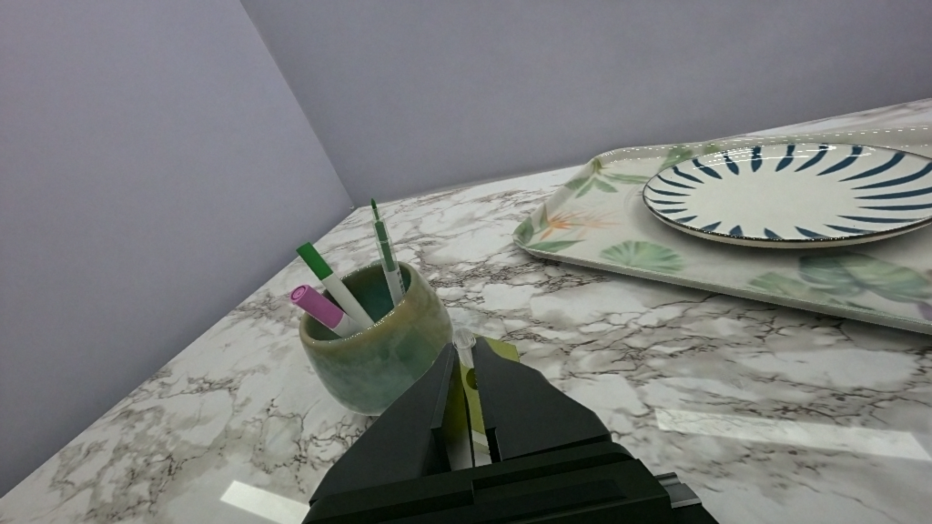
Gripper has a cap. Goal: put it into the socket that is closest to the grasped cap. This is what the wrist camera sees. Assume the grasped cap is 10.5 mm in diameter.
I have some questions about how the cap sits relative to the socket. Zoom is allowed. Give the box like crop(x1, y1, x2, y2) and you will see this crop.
crop(420, 310, 540, 430)
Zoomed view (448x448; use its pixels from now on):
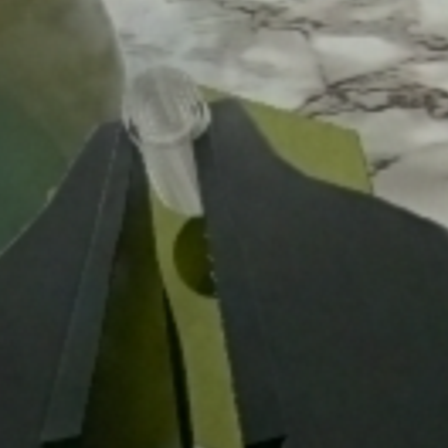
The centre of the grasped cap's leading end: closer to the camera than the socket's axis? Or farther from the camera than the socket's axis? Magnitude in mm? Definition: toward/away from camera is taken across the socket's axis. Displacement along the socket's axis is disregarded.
1.7 mm farther
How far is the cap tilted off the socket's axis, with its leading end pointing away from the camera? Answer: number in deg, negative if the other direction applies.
13
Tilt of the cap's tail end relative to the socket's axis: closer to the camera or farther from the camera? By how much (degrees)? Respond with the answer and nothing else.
13° closer
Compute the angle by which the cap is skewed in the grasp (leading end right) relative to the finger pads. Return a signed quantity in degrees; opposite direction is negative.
0
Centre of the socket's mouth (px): x=217, y=251
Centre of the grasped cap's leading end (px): x=192, y=176
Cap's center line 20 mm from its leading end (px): x=179, y=146
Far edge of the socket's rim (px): x=204, y=209
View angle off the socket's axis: 21°
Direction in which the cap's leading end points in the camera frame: [0.09, 0.47, 0.88]
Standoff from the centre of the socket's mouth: 24.8 mm
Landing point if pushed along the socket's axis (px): x=212, y=241
